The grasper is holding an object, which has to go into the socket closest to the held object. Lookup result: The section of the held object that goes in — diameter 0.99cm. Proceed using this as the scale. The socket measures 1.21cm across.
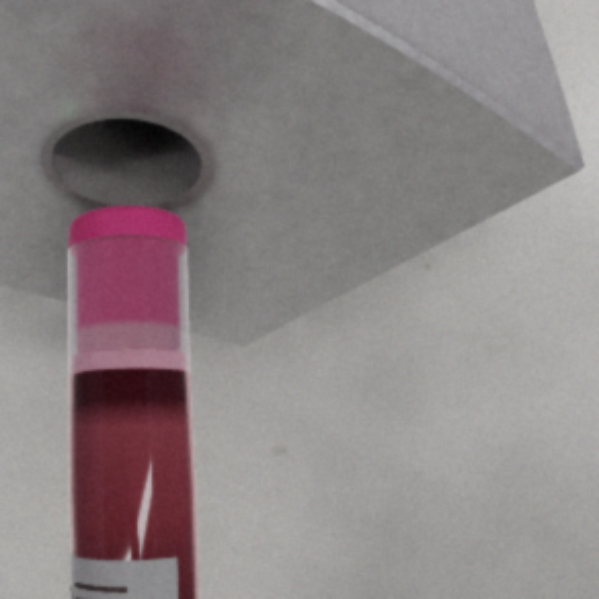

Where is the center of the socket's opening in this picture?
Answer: (126, 165)
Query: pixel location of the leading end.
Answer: (127, 221)
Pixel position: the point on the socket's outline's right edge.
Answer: (201, 171)
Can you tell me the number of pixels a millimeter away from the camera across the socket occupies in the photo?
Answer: 7.2
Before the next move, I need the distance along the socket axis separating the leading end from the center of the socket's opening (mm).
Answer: 3
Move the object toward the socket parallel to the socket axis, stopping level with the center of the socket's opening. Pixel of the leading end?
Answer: (129, 195)
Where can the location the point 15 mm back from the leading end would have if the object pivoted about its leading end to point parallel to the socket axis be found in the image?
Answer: (115, 392)
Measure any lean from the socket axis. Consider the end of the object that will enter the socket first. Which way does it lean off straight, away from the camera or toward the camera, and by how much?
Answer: Toward the camera, 13.6°
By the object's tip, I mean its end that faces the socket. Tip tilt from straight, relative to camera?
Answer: 13.6° toward the camera.
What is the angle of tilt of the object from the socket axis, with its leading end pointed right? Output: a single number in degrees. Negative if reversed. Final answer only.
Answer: -4.5
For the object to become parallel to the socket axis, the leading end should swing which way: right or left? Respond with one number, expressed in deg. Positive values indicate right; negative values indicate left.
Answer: +4.5
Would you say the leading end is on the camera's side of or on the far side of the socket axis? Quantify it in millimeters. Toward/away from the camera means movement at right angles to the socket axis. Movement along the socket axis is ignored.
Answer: 4 mm to the far side
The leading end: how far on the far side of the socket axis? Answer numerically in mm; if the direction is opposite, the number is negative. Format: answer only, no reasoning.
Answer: +4
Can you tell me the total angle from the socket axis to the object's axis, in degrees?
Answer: 14.3
